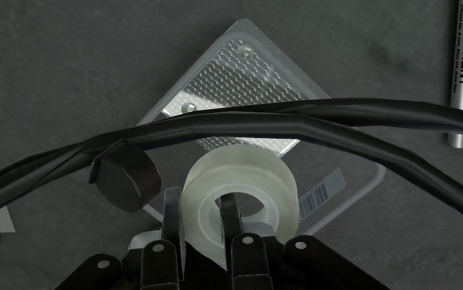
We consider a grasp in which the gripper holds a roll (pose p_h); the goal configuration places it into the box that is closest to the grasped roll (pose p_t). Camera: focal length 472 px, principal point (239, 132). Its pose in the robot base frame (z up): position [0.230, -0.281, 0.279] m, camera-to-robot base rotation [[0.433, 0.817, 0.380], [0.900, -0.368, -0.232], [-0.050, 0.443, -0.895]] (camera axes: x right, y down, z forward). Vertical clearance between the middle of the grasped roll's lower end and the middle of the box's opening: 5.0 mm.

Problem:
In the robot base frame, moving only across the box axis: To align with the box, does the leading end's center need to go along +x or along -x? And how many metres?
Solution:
-x, 0.0077 m
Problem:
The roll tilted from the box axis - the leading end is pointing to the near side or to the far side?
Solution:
far side
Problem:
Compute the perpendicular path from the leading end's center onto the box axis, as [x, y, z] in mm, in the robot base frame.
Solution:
[-7.7, 5.5, 0.0]
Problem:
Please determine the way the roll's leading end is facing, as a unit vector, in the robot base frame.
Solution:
[0.02, -0.01, -1.00]
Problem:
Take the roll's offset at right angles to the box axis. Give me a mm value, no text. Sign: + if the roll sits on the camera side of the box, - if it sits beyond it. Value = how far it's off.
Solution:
-9.5
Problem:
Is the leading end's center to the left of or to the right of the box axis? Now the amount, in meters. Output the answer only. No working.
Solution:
left, 0.0009 m
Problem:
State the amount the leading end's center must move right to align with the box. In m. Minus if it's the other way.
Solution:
+0.0009
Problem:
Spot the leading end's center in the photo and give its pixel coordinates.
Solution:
(237, 194)
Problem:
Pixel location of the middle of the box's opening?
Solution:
(241, 171)
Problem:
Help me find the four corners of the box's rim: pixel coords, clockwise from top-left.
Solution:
(236, 30), (386, 171), (246, 279), (102, 172)
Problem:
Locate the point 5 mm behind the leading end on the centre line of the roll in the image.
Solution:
(237, 200)
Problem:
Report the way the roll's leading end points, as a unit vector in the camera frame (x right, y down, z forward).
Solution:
[0.05, -0.42, 0.91]
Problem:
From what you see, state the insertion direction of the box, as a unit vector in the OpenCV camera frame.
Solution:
[0.05, -0.44, 0.90]
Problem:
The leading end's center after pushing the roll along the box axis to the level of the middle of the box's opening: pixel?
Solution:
(238, 188)
